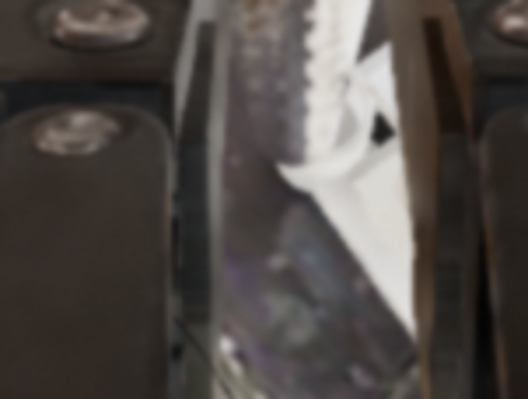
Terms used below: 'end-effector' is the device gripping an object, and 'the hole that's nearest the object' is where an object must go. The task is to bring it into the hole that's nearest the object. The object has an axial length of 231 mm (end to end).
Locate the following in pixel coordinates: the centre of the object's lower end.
(296, 126)
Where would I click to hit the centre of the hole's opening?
(322, 109)
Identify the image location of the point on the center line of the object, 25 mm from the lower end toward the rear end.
(295, 114)
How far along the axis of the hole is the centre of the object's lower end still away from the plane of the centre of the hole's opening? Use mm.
Can't tell exactly from nearly end-on: probably 0 to 32 mm. A side view would help.
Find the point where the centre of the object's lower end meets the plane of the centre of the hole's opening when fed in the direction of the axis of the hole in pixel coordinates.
(296, 129)
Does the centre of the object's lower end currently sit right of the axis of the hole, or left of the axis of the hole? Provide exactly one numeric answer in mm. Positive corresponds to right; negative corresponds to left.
-5.0
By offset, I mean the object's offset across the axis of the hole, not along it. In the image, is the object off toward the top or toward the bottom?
Bottom
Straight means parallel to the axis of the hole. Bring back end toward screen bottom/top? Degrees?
Toward screen top, 4°
